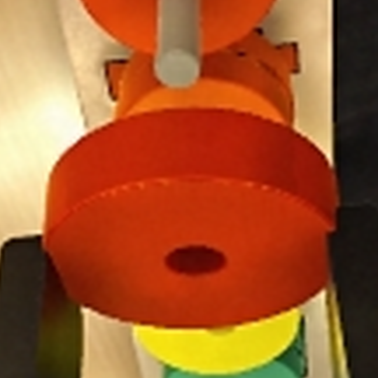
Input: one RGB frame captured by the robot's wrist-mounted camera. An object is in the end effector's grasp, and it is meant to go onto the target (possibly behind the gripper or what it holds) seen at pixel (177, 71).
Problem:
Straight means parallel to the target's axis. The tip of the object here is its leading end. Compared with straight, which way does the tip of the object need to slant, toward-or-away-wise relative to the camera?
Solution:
Away from the camera

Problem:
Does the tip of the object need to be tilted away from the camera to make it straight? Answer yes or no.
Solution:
yes

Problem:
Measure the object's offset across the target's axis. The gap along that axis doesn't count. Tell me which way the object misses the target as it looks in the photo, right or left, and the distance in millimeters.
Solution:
Right, 2.1 millimeters

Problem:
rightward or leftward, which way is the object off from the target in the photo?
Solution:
rightward

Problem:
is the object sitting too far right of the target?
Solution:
yes
